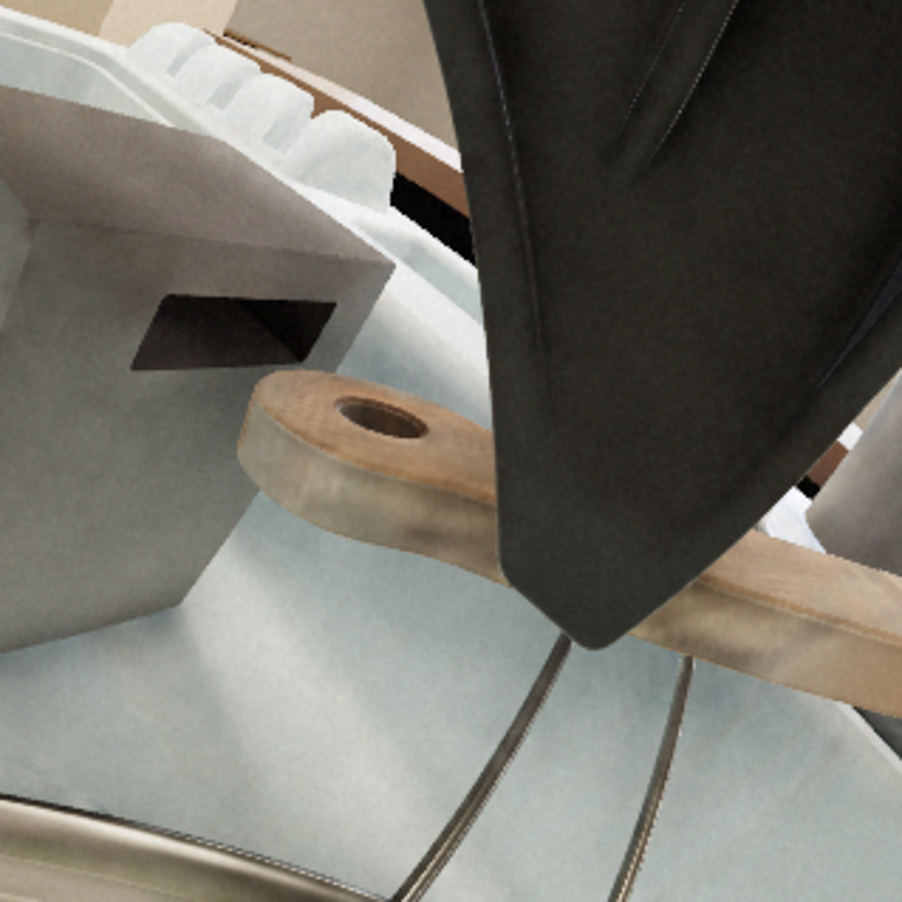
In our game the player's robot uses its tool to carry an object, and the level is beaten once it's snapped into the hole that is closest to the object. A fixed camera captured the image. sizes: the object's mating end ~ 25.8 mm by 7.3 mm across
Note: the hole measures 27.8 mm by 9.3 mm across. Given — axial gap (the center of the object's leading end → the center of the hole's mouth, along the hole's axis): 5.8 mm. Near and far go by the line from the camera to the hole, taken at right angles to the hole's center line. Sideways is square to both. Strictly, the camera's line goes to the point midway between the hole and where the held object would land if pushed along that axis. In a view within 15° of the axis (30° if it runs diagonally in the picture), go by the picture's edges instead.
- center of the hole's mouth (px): (245, 334)
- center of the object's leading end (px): (261, 402)
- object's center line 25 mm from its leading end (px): (477, 494)
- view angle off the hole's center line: 56.8°
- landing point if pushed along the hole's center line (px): (230, 369)

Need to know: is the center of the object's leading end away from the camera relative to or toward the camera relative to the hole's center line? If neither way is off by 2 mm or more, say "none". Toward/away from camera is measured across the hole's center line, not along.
away

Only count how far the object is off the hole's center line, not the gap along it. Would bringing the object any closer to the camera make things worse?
No

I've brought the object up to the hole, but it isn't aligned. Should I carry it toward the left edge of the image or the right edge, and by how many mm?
The right edge, 3.9 mm

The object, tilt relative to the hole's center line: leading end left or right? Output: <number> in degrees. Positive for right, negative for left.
-20.0

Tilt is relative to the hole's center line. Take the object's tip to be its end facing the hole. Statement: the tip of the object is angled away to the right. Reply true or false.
false

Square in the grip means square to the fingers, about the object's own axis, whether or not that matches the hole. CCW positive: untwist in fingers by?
+2.9°
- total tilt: 20.5°
